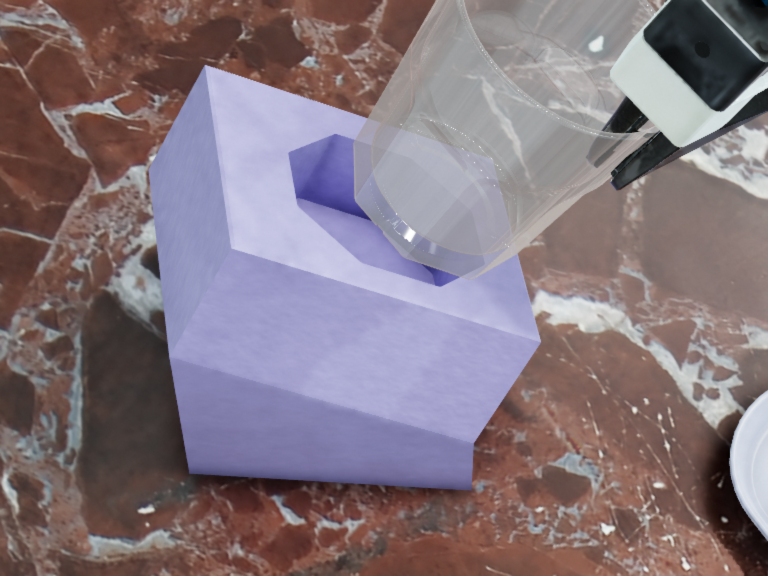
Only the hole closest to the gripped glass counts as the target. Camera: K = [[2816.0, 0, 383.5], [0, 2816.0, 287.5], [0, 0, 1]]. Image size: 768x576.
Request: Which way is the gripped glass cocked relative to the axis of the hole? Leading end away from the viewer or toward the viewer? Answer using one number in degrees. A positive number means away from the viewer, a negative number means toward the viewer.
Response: +10.6
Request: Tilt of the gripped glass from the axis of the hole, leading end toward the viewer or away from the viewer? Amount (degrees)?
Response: 10.6° away
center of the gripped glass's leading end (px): (432, 201)
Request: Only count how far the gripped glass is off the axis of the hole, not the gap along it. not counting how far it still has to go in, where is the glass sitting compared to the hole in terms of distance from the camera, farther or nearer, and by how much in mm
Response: farther, 7.0 mm
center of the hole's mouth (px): (386, 208)
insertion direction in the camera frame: [-0.45, 0.72, 0.53]
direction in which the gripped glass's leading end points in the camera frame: [-0.47, 0.57, 0.67]
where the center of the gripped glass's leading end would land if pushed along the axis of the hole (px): (422, 218)
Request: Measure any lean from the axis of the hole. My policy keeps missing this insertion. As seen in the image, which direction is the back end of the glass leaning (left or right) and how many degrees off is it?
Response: Right, 5.9 degrees
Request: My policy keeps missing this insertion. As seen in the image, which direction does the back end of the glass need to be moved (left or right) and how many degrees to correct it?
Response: Left, 5.9 degrees
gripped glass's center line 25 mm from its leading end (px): (469, 156)
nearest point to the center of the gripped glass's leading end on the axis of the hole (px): (397, 191)
